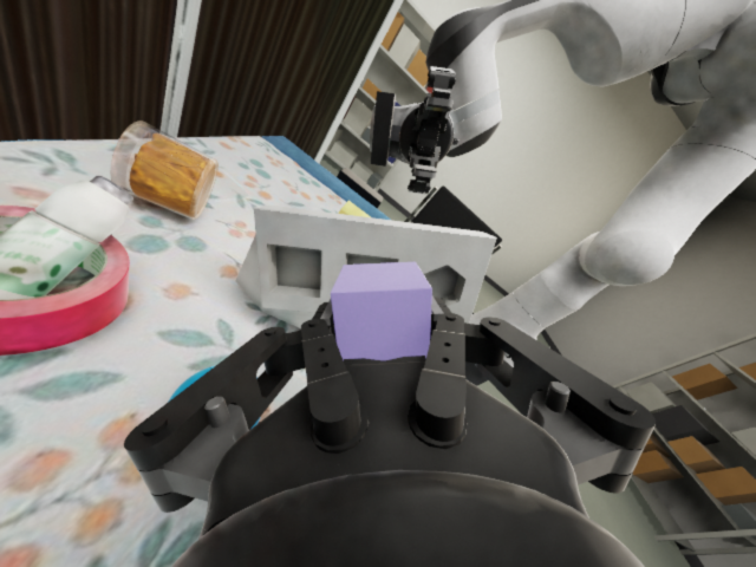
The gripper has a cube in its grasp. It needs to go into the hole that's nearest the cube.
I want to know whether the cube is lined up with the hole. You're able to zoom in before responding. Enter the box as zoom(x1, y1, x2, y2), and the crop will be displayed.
zoom(240, 170, 450, 380)
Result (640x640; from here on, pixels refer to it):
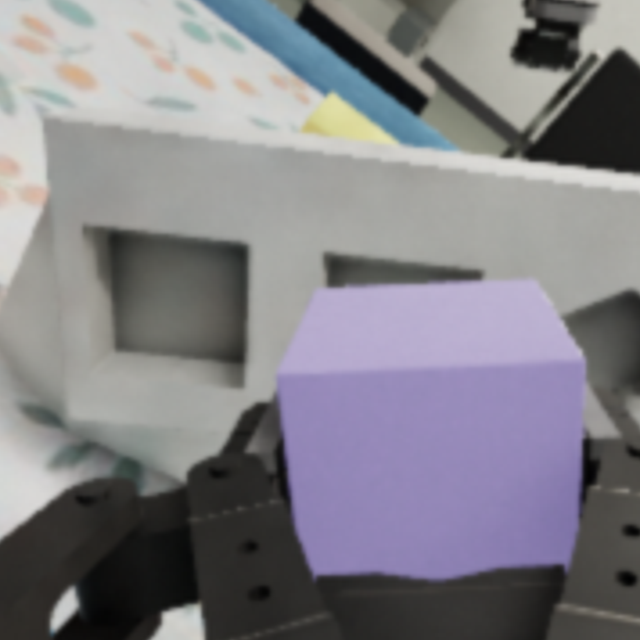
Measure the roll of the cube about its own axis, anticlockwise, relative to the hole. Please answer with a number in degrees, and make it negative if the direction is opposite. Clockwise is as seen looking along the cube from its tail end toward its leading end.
9.5
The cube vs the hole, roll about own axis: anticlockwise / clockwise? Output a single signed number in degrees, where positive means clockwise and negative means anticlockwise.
-9.5
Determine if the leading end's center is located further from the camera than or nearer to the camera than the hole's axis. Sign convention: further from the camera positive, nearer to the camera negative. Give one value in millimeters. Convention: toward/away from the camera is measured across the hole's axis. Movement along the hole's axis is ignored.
-12.5
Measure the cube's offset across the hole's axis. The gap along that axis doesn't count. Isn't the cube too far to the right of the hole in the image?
Yes
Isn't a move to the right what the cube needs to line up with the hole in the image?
No
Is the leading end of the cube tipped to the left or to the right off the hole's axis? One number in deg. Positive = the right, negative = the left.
0.2
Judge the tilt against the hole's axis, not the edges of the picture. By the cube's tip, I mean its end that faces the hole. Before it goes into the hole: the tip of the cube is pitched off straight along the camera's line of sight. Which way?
Away from the lens
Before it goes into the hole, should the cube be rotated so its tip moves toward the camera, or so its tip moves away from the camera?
It should be rotated so its tip moves toward the camera.
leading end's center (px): (429, 383)
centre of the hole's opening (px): (395, 335)
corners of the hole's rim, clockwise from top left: (323, 252), (484, 270), (461, 411), (312, 396)
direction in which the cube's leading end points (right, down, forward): [-0.01, -0.35, 0.94]
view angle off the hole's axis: 22.1 deg
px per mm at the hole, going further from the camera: 2.8
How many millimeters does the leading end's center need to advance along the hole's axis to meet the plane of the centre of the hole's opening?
Hard to tell at this size: roughly 52 to 76 mm. A closer look would settle it.
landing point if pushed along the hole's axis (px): (424, 299)
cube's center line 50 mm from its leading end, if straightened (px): (436, 509)
